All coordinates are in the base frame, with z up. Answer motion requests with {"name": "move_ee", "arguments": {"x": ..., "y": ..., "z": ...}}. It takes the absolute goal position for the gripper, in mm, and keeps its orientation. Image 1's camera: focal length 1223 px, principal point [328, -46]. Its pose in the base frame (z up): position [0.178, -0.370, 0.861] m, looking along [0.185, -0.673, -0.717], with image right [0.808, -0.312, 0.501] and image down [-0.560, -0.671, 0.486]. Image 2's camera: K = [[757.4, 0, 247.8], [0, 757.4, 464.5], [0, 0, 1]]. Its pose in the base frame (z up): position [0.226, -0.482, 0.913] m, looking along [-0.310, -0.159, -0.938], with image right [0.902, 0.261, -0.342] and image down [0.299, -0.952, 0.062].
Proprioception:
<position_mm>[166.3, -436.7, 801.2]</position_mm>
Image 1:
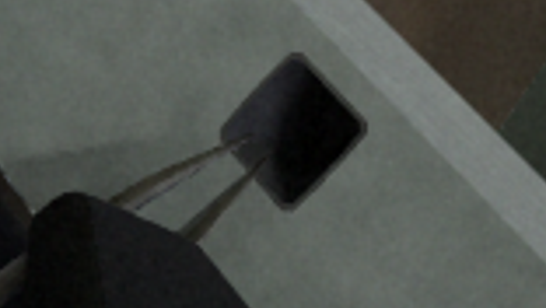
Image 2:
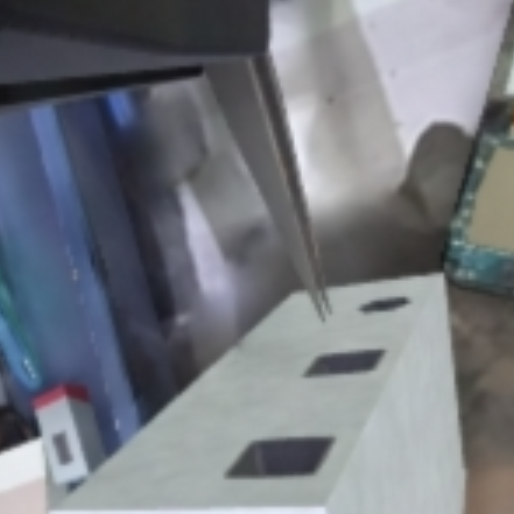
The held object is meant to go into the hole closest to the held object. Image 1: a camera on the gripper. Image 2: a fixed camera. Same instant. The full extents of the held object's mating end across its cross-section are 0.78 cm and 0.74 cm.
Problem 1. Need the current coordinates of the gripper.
[166.3, -436.7, 801.2]

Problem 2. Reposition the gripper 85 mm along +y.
{"name": "move_ee", "arguments": {"x": 166.3, "y": -351.7, "z": 801.2}}
